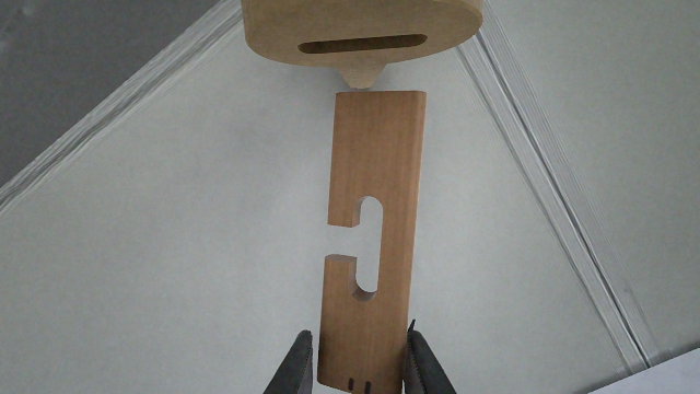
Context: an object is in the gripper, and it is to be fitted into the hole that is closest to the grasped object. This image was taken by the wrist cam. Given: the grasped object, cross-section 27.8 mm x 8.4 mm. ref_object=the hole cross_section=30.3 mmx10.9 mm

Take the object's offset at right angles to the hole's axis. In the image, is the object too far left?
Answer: No
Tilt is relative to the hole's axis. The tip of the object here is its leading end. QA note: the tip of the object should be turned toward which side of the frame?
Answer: Left
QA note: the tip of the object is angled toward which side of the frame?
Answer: Right
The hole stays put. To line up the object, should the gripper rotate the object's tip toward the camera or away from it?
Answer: Rotate the tip 10° toward the camera.
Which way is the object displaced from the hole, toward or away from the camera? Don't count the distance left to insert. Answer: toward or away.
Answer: away
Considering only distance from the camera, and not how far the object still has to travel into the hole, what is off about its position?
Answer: It is too far from the camera
